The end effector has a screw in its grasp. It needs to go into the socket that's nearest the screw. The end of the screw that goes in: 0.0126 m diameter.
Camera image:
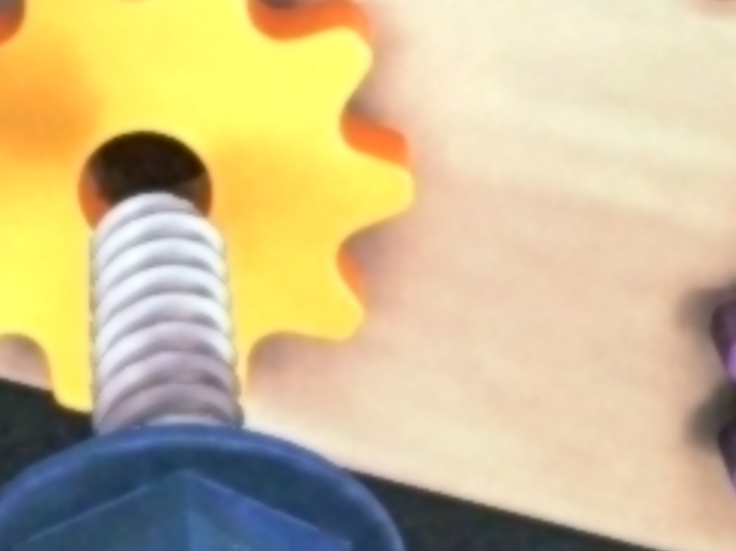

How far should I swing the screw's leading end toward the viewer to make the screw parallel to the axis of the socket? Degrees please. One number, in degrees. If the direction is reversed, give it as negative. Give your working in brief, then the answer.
If it were straight, the screw would be seen about 26° from end-on
It's seen about 35° from end-on
Its back end leans 35 - 26 = 9° away from the viewer, so its leading end points toward the viewer
So: -9
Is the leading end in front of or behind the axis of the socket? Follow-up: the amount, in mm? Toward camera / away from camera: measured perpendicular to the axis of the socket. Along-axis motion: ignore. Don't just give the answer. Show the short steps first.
Leading end at (149, 241), socket at (144, 194)
Gap along the axis ≈ 19.4 mm
Pushed straight in, it lands at (157, 155)
Its miss has a component of 39.9 px toward the viewer
Scale that way ≈ 9.21 px/mm
Offset = 39.9 / 9.21 = 4.3 mm
So: in front, 4.3 mm
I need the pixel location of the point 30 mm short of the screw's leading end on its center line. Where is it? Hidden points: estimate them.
(161, 454)
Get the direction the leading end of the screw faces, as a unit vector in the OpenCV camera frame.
[-0.03, -0.65, 0.76]
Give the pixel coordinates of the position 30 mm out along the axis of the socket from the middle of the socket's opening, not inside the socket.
(130, 337)
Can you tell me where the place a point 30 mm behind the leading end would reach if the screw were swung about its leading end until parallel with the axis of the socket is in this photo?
(134, 409)
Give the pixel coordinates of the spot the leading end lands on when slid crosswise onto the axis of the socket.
(135, 282)
